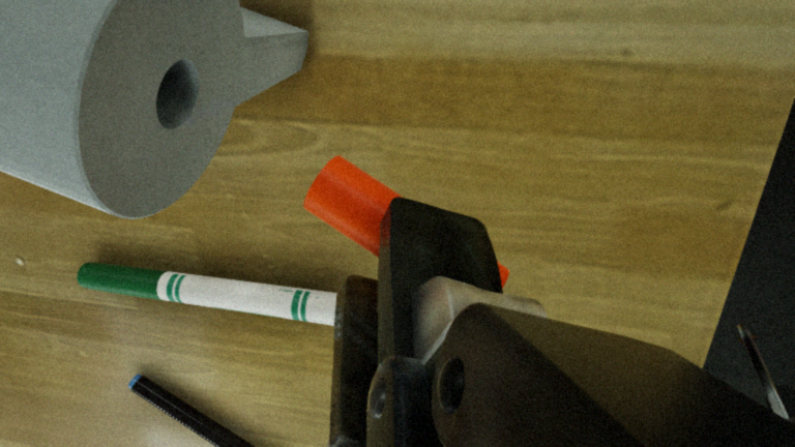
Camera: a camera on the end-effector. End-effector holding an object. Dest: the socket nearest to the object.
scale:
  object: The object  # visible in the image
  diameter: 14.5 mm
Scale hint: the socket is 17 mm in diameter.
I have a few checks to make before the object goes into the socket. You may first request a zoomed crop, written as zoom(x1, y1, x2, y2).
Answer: zoom(10, 0, 430, 420)
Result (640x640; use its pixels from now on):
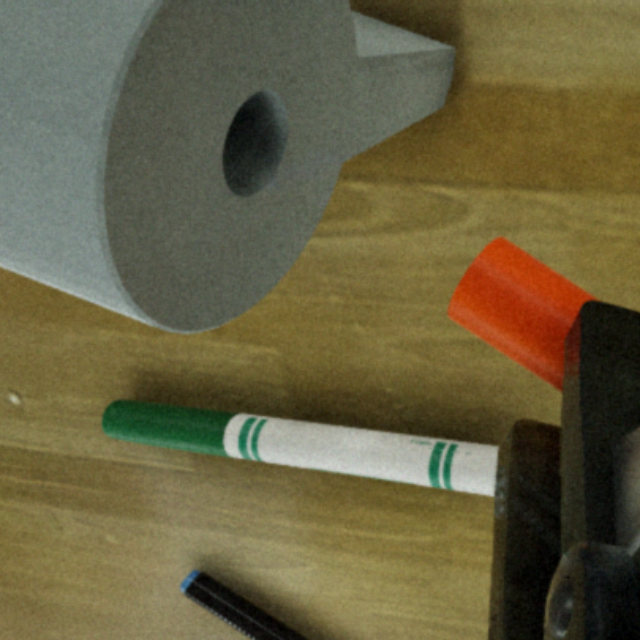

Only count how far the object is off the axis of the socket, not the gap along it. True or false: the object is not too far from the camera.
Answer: True

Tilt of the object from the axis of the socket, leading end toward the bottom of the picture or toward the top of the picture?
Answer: up
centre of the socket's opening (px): (257, 144)
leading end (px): (475, 276)
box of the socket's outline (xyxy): [222, 90, 288, 196]
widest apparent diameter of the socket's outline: 110 px
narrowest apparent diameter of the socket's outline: 60 px
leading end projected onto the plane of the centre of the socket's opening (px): (231, 184)
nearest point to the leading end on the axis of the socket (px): (496, 233)
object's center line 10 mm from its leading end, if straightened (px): (537, 300)
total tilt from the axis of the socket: 12.6°
